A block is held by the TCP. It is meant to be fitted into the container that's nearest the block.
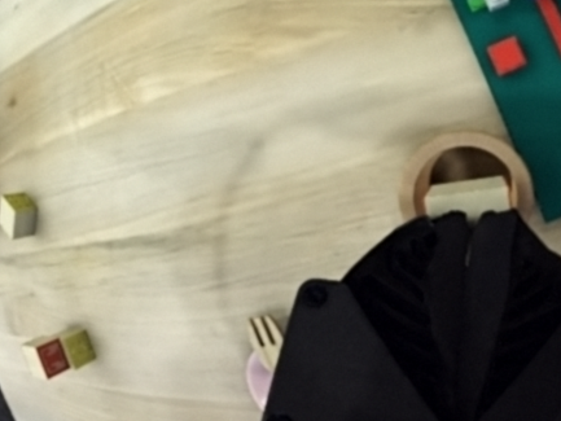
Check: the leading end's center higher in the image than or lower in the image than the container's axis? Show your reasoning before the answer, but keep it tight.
Leading end at (471, 215), container at (465, 198)
Gap along the axis ≈ 8.3 mm
Pushed straight in, it lands at (472, 211)
Its miss has a component of 13.3 px toward the bottom of the picture
Scale that way ≈ 2.3 px/mm
Offset = 13.3 / 2.3 = 5.8 mm
Final answer: lower
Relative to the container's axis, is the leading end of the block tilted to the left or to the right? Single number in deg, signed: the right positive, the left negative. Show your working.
Leading end at (471, 215)
20 mm back along its center line: (471, 226)
If it were straight, that would be at (469, 225)
The difference has a component of 2.1 px to the right
At about 2.75 px/mm, that's 2.1 / 2.75 = 0.8 mm
Its rear end leans asin(0.8 / 20) = 2° that way, so its leading end points to the left
Final answer: -2
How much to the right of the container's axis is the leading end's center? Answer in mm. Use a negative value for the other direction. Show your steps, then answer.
Leading end at (471, 215), container at (465, 198)
Gap along the axis ≈ 8.3 mm
Pushed straight in, it lands at (472, 211)
Its miss has a component of 7.5 px to the right
Scale that way ≈ 2.35 px/mm
Offset = 7.5 / 2.35 = 3.2 mm
Final answer: 3.2
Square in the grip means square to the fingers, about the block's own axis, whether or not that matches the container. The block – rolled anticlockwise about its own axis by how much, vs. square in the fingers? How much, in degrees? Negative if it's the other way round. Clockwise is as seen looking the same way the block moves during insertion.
10
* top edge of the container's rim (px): (465, 145)
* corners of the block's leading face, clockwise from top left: (430, 185), (503, 175), (512, 243), (440, 253)
